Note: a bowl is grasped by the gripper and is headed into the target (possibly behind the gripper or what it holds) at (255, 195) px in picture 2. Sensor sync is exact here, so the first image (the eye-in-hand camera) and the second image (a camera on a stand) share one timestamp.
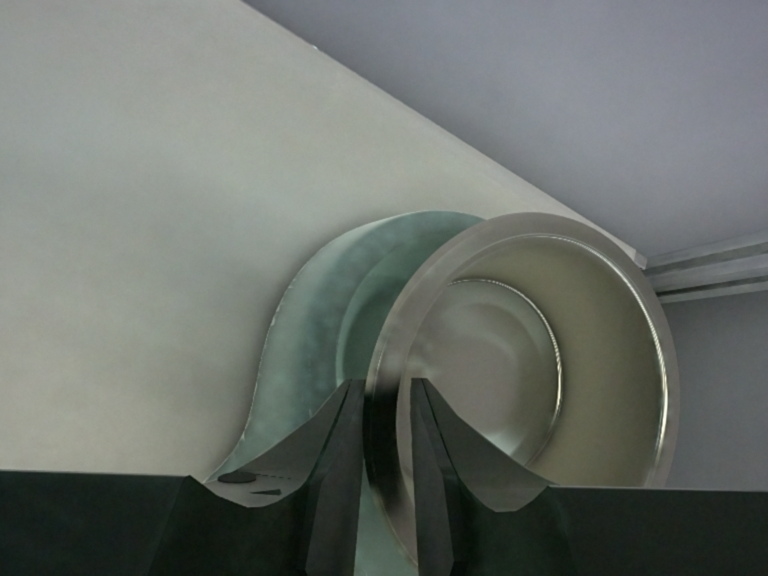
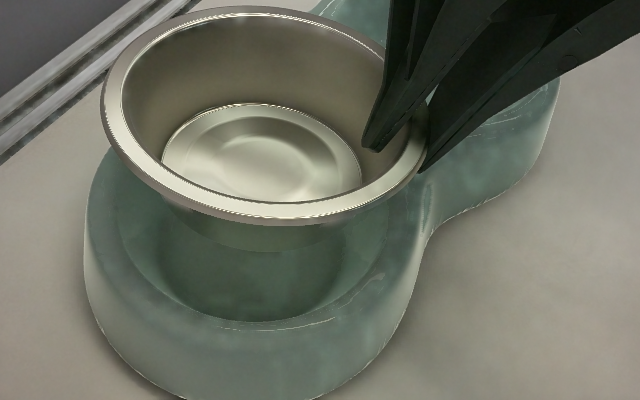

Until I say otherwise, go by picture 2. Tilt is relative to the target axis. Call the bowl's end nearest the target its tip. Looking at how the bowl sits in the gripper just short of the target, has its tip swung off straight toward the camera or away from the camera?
Its tip has swung 7° toward the camera.

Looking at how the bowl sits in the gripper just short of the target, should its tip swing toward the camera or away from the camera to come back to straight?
Its tip should swing 7° away from the camera.

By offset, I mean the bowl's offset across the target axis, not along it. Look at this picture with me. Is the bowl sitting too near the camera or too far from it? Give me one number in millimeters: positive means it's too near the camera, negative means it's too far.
-8.3 mm

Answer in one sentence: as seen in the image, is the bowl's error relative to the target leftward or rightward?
Its error is rightward.

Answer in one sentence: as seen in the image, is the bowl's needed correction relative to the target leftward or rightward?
Its needed correction is leftward.

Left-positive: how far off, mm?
-2.6 mm
